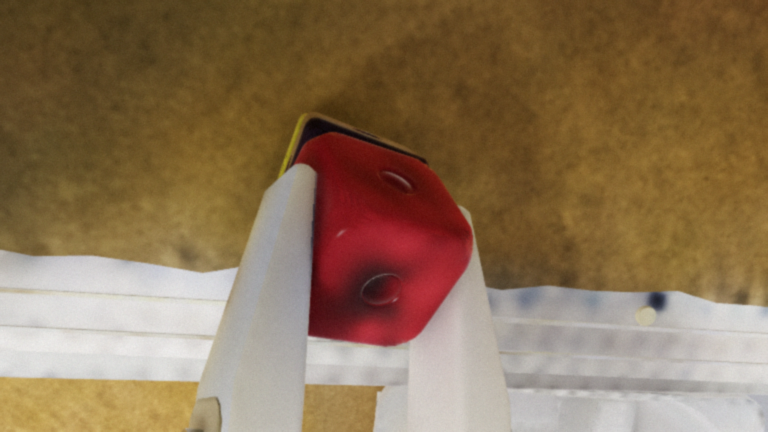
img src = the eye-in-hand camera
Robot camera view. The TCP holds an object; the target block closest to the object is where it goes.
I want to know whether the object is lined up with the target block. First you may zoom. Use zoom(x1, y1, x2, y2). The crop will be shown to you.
zoom(170, 0, 520, 350)
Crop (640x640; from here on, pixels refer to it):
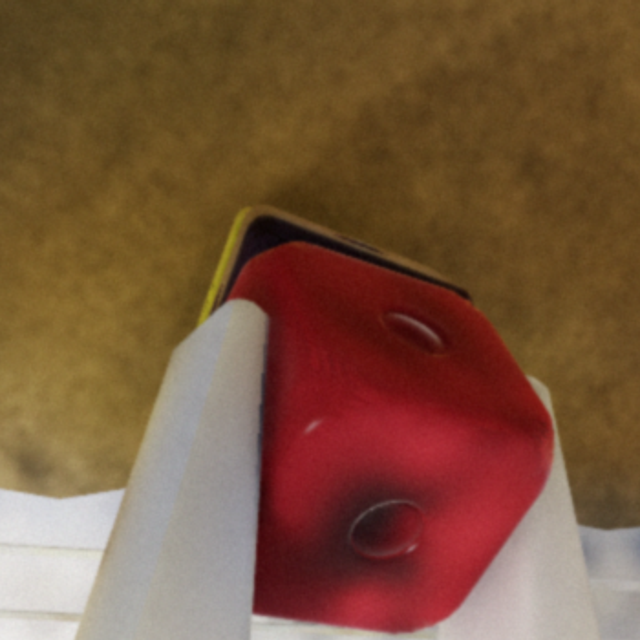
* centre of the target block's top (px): [328, 370]
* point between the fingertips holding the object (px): [367, 361]
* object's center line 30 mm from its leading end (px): [382, 514]
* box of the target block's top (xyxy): [176, 217, 478, 513]
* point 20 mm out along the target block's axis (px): [340, 400]
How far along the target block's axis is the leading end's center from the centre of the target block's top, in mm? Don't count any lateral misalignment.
Unclear from nearly end-on: about 6 to 23 mm. A look from the side would help.
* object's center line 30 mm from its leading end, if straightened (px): [339, 412]
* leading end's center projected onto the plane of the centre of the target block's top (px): [314, 346]
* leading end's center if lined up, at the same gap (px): [334, 387]
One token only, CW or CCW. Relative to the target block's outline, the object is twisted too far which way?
CW
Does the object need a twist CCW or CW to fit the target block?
It needs a 2° twist CCW.
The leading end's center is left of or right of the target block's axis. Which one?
left
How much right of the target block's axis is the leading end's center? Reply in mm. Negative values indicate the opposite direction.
-1.9
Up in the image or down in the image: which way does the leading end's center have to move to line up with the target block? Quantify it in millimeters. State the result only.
down, 3.6 mm
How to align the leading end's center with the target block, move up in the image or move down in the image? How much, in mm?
down, 3.6 mm
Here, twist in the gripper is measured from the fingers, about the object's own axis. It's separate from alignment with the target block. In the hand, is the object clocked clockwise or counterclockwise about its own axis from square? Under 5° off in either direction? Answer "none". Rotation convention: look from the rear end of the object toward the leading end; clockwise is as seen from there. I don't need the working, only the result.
none
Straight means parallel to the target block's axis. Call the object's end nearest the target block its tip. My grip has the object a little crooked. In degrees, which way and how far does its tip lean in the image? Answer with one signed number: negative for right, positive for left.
9°
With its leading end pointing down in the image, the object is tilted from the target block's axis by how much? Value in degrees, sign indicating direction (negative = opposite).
-25
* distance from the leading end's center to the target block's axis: 4.1 mm
